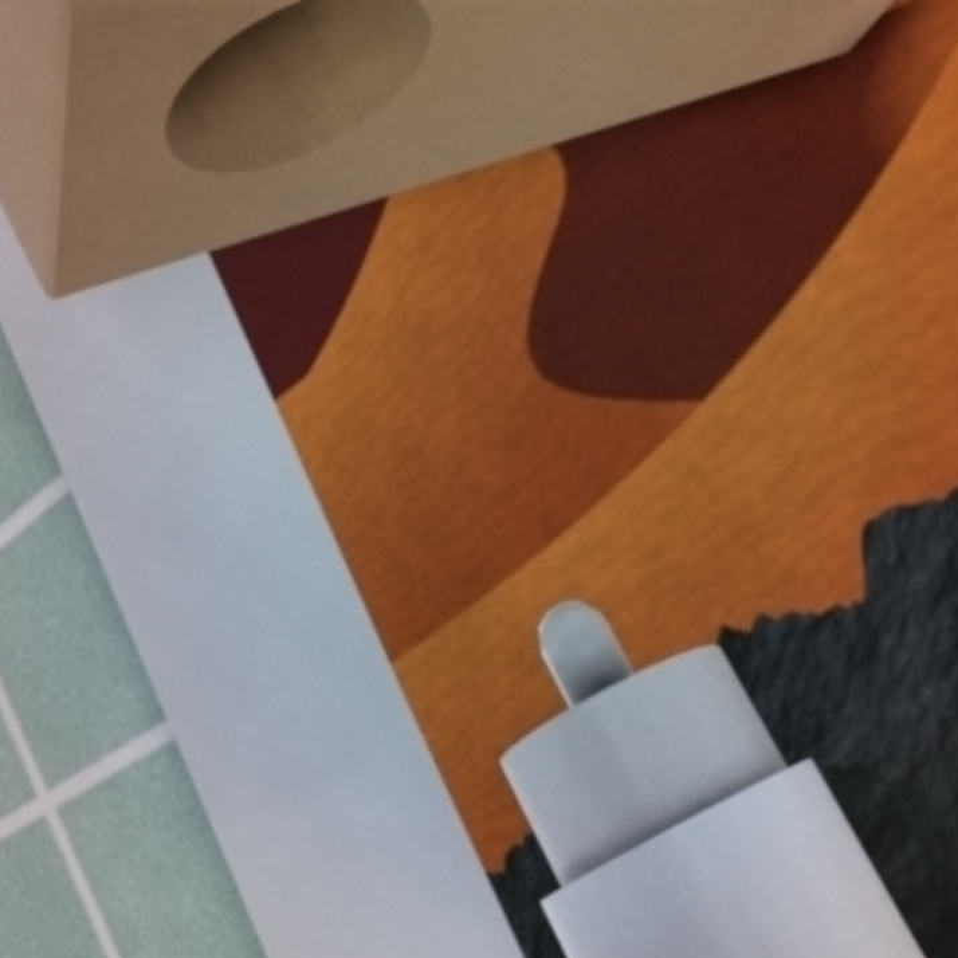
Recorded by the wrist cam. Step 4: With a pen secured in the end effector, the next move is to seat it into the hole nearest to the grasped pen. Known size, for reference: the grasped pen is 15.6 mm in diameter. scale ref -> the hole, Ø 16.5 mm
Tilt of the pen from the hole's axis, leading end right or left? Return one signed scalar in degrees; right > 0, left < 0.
0
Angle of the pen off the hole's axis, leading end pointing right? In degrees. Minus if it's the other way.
0
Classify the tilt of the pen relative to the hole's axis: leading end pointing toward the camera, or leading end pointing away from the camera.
away
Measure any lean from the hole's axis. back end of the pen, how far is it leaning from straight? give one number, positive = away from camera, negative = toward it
-9°
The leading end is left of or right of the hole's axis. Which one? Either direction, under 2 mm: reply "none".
none
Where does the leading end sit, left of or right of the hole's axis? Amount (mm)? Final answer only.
left, 1.1 mm
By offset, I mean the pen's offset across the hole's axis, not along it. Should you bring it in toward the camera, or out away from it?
In toward the camera
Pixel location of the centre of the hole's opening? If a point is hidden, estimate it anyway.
(301, 86)
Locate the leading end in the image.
(558, 605)
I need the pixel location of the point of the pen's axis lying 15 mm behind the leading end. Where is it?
(692, 862)
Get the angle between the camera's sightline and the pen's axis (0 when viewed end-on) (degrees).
78 deg
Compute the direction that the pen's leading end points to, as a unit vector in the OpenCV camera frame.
[-0.45, -0.84, 0.30]
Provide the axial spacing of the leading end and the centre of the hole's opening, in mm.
32.5 mm
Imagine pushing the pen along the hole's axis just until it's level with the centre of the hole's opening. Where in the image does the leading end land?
(291, 108)
